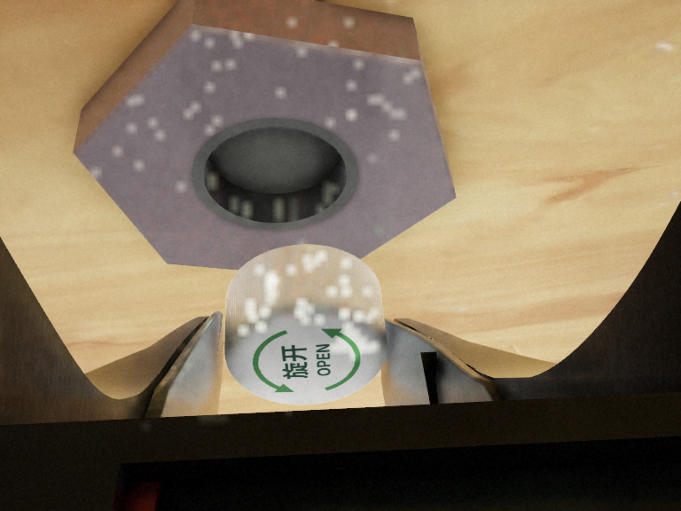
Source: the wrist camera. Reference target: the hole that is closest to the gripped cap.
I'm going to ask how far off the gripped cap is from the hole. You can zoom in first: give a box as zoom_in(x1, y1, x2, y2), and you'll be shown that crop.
zoom_in(90, 100, 480, 490)
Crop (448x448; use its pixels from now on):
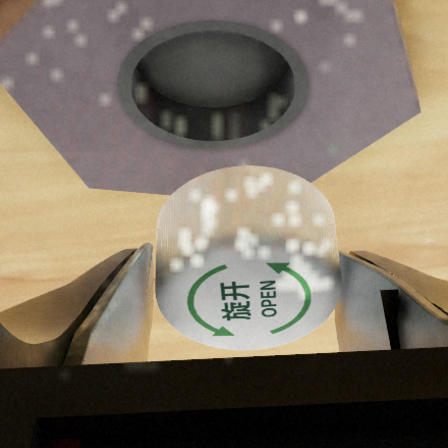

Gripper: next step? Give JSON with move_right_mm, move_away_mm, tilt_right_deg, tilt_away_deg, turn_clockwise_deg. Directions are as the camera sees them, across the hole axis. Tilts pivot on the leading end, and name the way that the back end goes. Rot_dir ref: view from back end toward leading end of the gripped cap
{"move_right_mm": -5.2, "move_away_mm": 0.6, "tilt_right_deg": 0, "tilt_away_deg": 10, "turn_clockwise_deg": 0}

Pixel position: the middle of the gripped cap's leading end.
(246, 230)

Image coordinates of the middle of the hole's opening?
(213, 90)

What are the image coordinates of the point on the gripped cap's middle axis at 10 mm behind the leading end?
(248, 275)

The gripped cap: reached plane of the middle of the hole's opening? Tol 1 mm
no

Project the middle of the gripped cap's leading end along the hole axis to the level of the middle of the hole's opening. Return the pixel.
(240, 87)

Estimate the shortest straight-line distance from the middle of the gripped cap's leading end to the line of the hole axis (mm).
5
